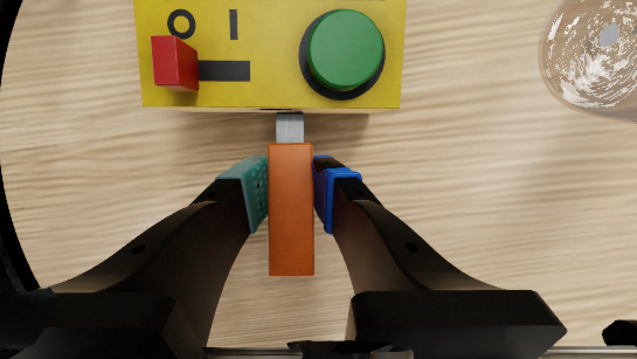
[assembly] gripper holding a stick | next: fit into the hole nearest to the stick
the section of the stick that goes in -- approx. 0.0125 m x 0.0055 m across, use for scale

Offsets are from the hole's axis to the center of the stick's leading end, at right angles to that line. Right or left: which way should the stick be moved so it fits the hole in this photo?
left
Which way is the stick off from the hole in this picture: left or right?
right
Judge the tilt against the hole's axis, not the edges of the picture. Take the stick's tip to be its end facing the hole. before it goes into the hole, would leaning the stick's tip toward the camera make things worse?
no
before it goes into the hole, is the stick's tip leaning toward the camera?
no
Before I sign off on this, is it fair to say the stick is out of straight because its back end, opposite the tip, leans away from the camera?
No
